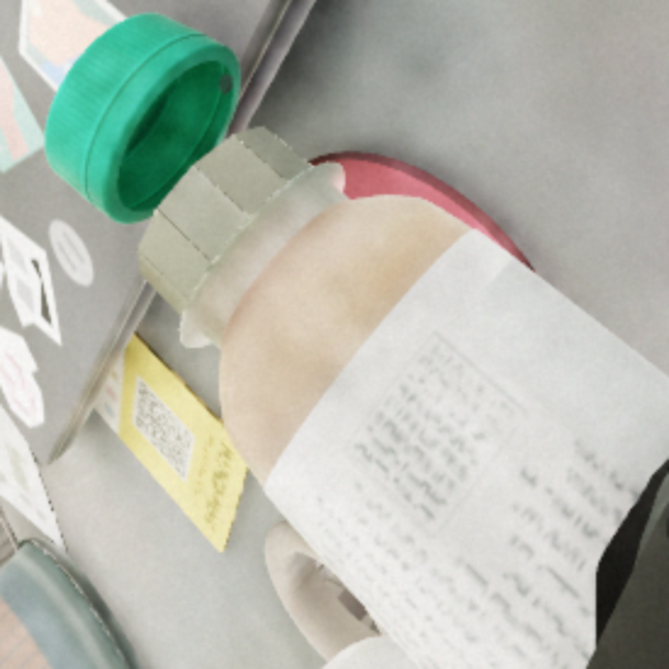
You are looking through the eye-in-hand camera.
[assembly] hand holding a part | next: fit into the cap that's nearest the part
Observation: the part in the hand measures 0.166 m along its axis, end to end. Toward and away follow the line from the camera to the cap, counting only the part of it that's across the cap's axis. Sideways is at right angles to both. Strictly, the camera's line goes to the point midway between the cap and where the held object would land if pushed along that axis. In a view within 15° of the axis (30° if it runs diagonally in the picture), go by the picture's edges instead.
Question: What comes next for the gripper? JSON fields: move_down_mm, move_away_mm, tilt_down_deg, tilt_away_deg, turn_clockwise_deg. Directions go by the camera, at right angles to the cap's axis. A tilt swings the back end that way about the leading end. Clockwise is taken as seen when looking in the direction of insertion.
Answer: {"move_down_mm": -7.0, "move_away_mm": 4.0, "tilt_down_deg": -8, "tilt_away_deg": 1, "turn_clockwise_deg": 0}

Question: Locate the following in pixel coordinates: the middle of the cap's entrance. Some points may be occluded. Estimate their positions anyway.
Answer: (179, 136)

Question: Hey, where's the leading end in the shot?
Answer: (211, 202)

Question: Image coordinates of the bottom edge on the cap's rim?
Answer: (129, 210)

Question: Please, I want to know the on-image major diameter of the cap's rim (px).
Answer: 172

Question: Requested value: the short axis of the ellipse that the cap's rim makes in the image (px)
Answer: 76

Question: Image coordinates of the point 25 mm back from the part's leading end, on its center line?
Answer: (310, 295)

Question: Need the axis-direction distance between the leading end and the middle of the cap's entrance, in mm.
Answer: 15.0

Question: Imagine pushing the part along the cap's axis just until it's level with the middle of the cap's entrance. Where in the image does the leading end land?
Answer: (151, 162)
